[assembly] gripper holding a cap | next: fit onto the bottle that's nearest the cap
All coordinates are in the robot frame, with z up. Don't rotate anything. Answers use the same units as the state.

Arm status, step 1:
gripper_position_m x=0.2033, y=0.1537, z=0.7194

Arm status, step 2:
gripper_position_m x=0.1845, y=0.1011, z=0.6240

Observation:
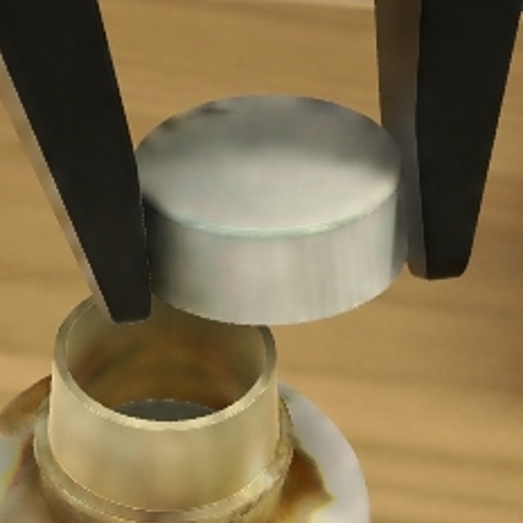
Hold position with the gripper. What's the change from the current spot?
x=0.0000, y=0.0000, z=0.0000
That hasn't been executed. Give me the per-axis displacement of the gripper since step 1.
x=-0.0188, y=-0.0526, z=-0.0954
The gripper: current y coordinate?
0.1011 m
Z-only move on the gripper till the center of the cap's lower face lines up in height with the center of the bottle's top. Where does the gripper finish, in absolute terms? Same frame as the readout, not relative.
x=0.1845, y=0.1011, z=0.6203
